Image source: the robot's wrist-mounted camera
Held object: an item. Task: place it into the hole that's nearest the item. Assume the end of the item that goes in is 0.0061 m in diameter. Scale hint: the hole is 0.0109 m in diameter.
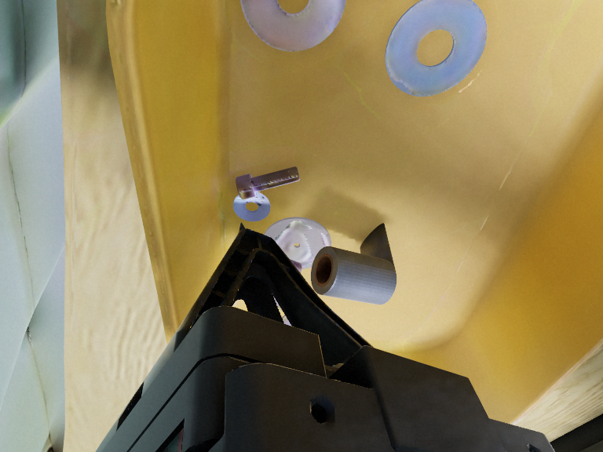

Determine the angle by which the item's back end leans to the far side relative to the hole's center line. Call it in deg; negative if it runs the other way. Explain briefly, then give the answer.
If it were straight, the item would be seen about 61° from end-on
It's seen about 61° from end-on
Its back end leans 61 - 61 = 0°
Final answer: 0

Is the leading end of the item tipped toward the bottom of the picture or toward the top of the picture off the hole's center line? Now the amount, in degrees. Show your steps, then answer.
Leading end at (298, 270)
10 mm back along its center line: (277, 263)
If it were straight, that would be at (276, 266)
The difference has a component of 3.1 px toward the top of the picture
At about 2.58 px/mm, that's 3.1 / 2.58 = 1.2 mm
Its back end leans asin(1.2 / 10) = 7° that way, so its leading end points toward the bottom of the picture
Final answer: Down, 7 degrees

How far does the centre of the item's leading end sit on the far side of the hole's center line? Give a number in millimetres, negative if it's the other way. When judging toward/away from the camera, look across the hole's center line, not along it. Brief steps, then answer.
Leading end at (298, 270), hole at (323, 270)
Gap along the axis ≈ 7.2 mm
Pushed straight in, it lands at (313, 273)
Its miss has a component of 9.0 px to the far side
Scale that way ≈ 1.3 px/mm
Offset = 9.0 / 1.3 = 6.9 mm
Final answer: 6.9

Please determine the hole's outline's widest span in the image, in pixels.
28 px

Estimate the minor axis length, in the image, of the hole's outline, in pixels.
15 px

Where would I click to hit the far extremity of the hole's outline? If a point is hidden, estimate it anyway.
(316, 268)

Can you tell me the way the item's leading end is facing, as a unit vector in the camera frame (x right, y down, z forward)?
[0.83, 0.34, 0.45]

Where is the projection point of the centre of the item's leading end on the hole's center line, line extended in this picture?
(308, 266)
